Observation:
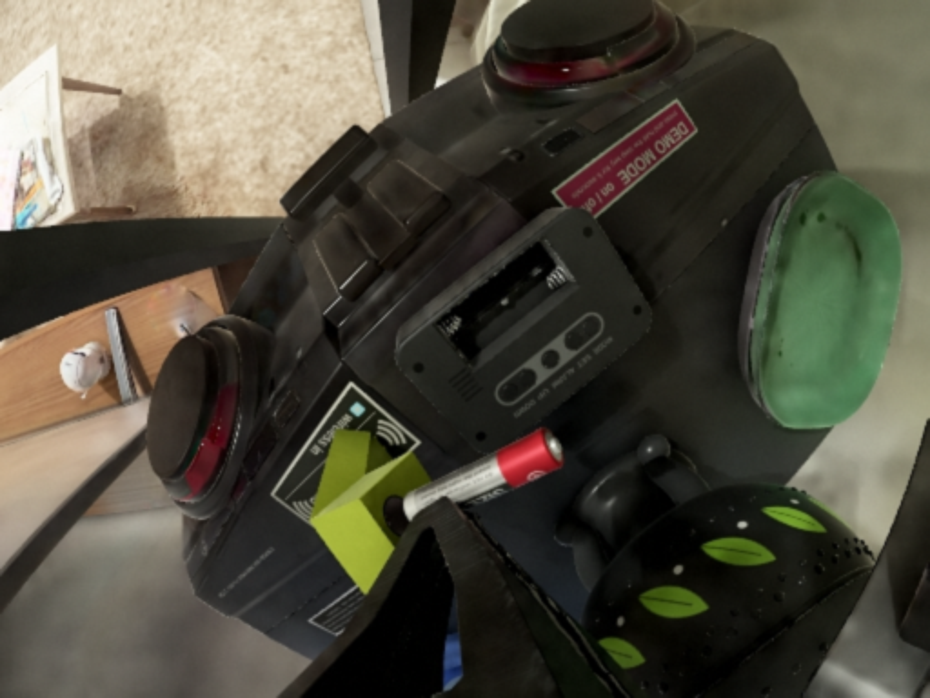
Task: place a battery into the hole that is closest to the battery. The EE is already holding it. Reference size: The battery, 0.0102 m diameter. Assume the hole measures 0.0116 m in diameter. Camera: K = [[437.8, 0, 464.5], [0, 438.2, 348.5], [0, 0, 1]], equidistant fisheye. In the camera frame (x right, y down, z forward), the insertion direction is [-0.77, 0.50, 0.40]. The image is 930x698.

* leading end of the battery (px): (415, 509)
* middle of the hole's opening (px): (399, 516)
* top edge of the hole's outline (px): (392, 497)
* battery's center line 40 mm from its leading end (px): (541, 452)
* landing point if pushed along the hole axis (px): (393, 518)
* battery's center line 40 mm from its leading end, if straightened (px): (540, 453)
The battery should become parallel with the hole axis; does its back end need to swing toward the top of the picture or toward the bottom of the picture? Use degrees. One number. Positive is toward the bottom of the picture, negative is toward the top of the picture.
0
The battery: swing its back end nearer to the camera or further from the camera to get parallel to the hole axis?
nearer
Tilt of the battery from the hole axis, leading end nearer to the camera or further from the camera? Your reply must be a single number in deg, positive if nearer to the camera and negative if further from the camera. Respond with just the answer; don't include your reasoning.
+2
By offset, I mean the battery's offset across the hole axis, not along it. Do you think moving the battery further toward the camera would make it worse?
Yes
